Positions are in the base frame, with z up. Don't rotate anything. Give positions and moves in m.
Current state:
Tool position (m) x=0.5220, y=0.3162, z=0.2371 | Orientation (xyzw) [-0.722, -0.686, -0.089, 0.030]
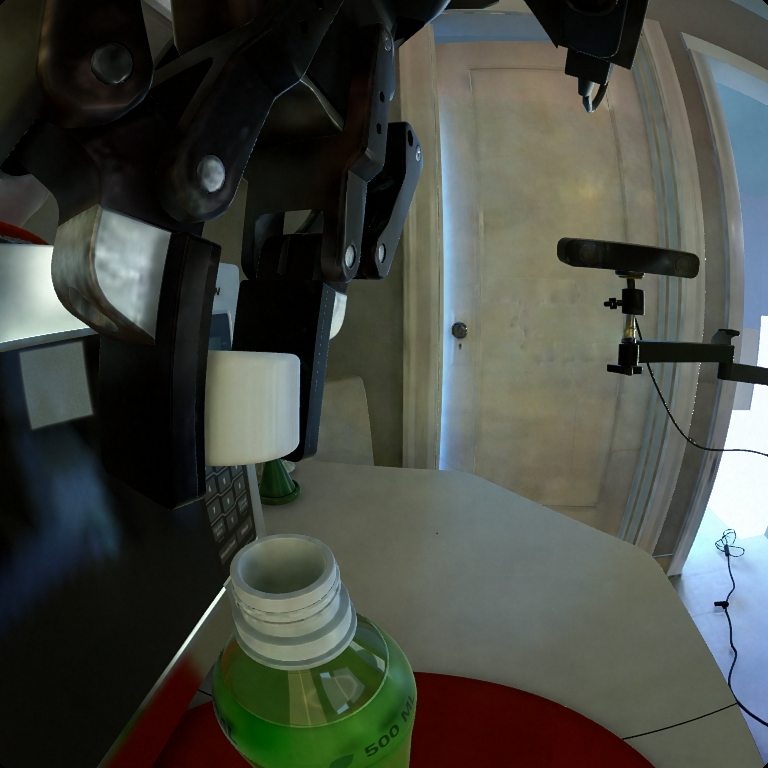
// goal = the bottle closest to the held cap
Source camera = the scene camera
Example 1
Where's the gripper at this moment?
x=0.5220, y=0.3162, z=0.2371
